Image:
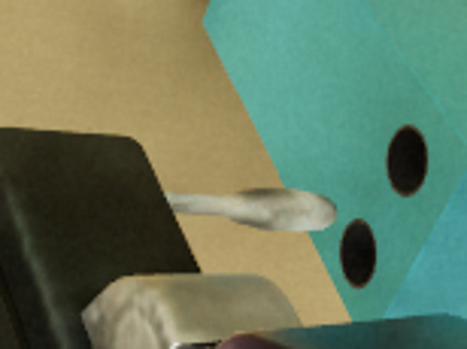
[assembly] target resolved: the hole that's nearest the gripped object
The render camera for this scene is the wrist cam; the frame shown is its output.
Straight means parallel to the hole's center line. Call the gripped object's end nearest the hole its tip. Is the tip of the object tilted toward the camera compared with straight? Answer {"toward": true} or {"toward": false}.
{"toward": false}
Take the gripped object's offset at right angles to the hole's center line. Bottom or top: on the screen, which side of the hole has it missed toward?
top
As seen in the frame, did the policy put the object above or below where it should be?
Above
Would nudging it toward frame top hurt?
Yes
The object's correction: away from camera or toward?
Away from the camera.
